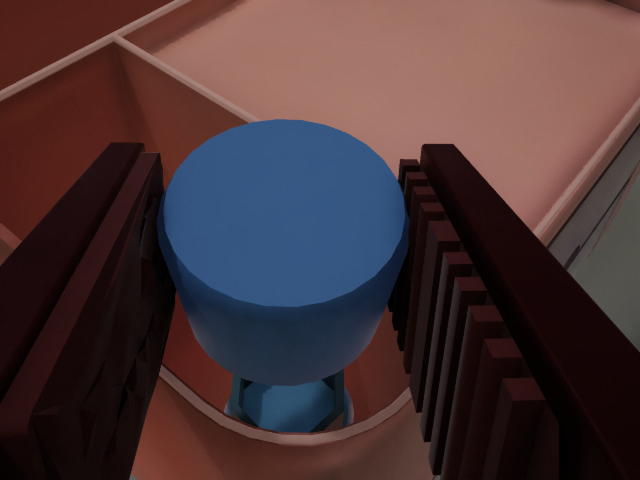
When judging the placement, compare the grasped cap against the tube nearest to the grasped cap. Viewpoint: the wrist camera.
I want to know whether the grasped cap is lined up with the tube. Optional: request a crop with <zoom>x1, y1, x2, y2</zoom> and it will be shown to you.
<zoom>80, 90, 470, 480</zoom>
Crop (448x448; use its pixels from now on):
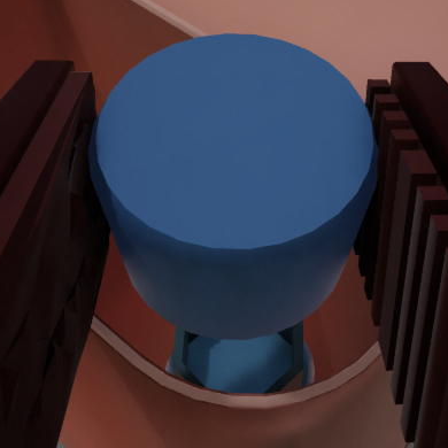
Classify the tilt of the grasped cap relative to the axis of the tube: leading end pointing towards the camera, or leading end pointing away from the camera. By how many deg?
Away, 4 deg
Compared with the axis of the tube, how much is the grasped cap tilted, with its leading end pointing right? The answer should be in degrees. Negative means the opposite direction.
-1
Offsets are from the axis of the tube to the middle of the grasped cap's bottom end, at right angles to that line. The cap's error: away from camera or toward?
Toward the camera.
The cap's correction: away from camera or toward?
Away from the camera.
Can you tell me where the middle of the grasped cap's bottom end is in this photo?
(235, 242)
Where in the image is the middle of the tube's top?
(239, 341)
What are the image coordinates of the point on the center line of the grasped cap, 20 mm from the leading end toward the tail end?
(236, 135)
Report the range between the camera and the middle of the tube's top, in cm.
11.1 cm
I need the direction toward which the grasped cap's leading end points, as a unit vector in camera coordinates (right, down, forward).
[-0.05, 0.59, 0.81]
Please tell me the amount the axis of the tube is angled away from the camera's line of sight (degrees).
27 deg
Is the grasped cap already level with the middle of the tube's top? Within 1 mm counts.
No
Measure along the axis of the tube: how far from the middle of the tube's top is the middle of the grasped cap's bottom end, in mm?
28.8 mm
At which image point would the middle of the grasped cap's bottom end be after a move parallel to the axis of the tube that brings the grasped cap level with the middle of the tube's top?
(238, 352)
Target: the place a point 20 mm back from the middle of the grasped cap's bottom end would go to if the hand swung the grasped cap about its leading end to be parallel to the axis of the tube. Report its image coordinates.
(233, 125)
